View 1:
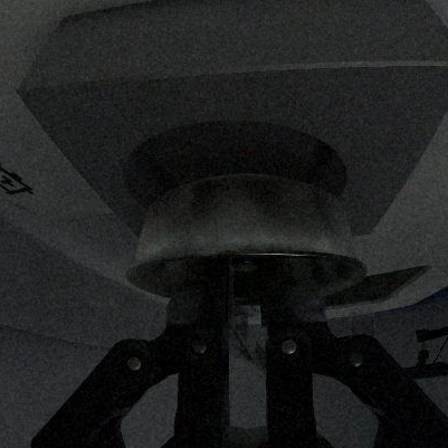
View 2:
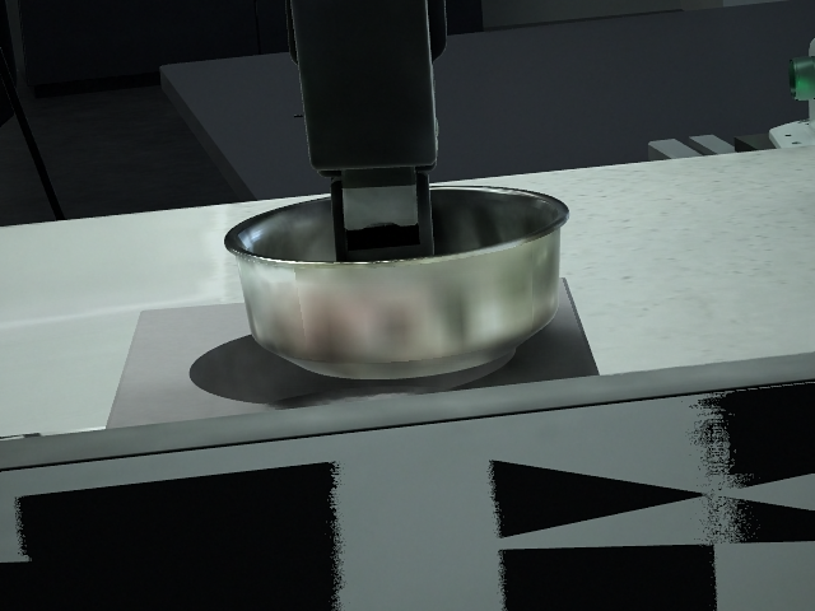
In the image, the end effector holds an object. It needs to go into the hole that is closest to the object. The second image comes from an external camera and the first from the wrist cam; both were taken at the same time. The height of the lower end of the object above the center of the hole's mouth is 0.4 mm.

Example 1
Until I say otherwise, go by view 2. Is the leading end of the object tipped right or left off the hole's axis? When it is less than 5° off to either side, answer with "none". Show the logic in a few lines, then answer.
Leading end at (407, 348)
20 mm back along its center line: (400, 264)
If it were straight, that would be at (400, 265)
The difference has a component of 0.7 px left
At about 4.35 px/mm, that's 0.7 / 4.35 = 0.2 mm
Its back end leans asin(0.2 / 20) = 1° that way, so its leading end points right
Final answer: none
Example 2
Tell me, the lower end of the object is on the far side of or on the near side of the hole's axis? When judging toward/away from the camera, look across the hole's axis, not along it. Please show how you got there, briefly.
View 2: leading end at (407, 348), hole at (352, 357)
View 1: leading end at (245, 209), hole at (234, 192)
Let g be the gap along the axis, d the offset away from view 2's camera, and s the offset to the right in view 2
s ≈ 12.8 mm
In view 2 it looks 1.1 mm out along the axis: 0.96 g + 0.27 d = 1.1
In view 1 it looks 4.0 mm across the axis (right is positive): 0.99 d + 0.11 s = 4.0
Solving: g = 0.4 mm, d = 2.6 mm
Final answer: Far side
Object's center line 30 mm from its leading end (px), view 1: (246, 288)
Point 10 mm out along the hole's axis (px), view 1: (234, 220)
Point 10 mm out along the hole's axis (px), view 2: (349, 316)
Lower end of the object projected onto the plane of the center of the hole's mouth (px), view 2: (407, 350)
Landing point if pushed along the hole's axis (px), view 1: (245, 208)
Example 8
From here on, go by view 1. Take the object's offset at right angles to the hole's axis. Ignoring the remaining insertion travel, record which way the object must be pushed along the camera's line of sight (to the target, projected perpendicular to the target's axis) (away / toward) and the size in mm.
Toward, 12.5 mm
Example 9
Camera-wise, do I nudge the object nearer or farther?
nearer
